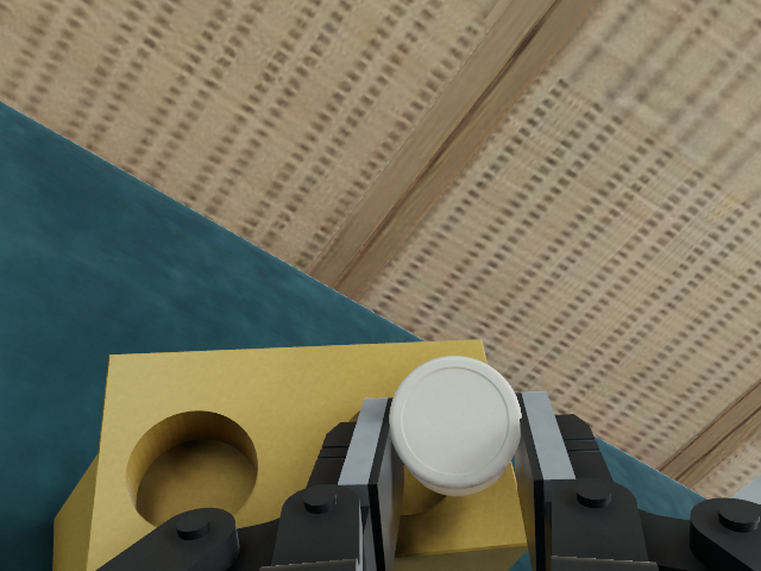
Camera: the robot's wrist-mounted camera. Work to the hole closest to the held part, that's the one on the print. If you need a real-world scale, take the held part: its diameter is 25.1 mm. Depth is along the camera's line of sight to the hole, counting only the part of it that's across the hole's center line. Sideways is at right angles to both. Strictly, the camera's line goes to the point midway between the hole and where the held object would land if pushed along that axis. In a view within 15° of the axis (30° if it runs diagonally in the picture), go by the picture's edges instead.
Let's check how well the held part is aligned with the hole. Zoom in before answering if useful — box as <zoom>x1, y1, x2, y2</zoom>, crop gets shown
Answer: <zoom>280, 201, 650, 571</zoom>
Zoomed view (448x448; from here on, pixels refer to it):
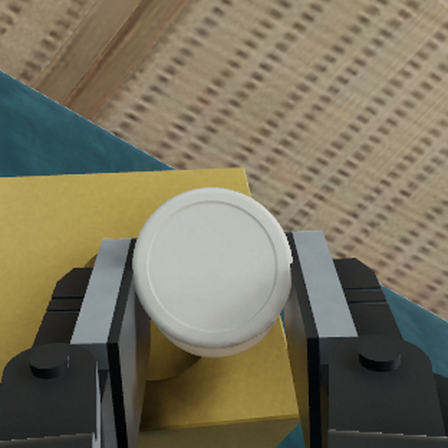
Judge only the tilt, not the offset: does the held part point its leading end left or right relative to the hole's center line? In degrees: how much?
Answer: 5 degrees right
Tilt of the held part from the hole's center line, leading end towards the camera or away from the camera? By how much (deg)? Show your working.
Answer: Leading end at [213, 287]
20 mm back along its center line: [212, 270]
If it were straight, that would be at [238, 235]
The difference has a component of 38.4 px towards the camera
At about 5.3 px/mm, that's 38.4 / 5.3 = 7.2 mm
Its back end leans asin(7.2 / 20) = 21° that way, so its leading end points away from the camera
Answer: 21 degrees away
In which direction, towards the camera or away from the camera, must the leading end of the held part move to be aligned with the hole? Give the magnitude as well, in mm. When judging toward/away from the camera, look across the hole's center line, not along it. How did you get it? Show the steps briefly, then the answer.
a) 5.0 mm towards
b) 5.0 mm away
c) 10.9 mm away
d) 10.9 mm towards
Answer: Leading end at [213, 287], hole at [144, 307]
Gap along the axis ≈ 9.5 mm
Pushed straight in, it lands at [203, 308]
Its miss has a component of 23.8 px away from the camera
Scale that way ≈ 4.78 px/mm
Offset = 23.8 / 4.78 = 5.0 mm
Answer: a
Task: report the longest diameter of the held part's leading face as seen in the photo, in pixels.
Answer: 140
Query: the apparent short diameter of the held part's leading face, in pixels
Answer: 136
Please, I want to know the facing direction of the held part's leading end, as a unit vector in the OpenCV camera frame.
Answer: [0.11, 0.33, 0.94]
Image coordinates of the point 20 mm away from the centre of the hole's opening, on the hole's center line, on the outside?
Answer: [161, 259]
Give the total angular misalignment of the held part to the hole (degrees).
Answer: 22
